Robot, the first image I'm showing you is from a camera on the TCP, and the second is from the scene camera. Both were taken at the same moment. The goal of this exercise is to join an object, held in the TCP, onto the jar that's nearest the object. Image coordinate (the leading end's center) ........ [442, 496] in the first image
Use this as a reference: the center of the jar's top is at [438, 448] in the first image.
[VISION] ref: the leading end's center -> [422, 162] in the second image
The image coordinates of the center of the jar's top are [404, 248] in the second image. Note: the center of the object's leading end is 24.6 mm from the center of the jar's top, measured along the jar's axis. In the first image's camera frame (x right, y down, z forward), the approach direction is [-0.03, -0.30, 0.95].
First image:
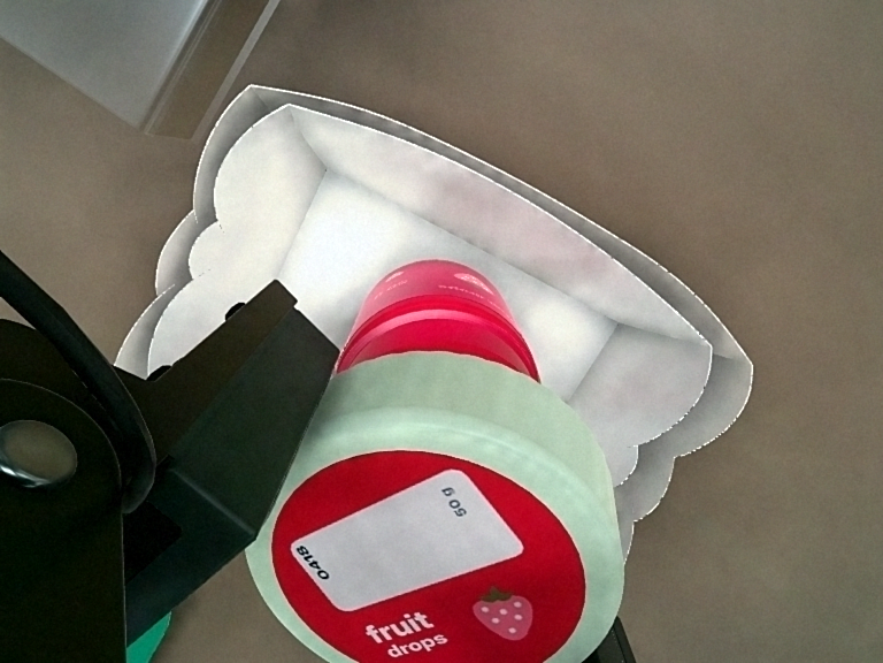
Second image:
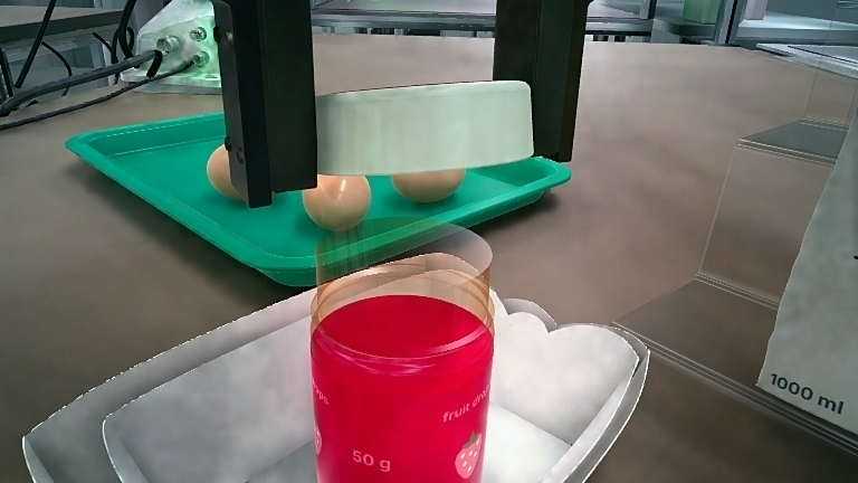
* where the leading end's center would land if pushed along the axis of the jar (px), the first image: [438, 429]
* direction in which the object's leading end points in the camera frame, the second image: [0.07, 0.97, 0.21]
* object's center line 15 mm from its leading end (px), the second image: [417, 100]
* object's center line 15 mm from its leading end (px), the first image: [426, 566]
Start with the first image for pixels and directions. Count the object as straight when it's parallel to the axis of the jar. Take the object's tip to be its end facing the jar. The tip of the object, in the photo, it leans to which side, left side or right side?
right
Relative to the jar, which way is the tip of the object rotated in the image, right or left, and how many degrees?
Right, 11 degrees
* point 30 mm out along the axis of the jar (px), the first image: [443, 538]
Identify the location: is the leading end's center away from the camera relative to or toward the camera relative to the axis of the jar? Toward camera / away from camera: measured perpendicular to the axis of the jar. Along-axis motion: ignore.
toward
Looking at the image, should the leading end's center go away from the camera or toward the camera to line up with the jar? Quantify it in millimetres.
away, 4.4 mm
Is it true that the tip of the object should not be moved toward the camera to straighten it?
Yes
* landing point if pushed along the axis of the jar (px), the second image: [420, 250]
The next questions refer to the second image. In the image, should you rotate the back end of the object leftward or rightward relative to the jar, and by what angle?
Rightward, 6°
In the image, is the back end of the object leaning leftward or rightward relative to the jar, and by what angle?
Leftward, 6°
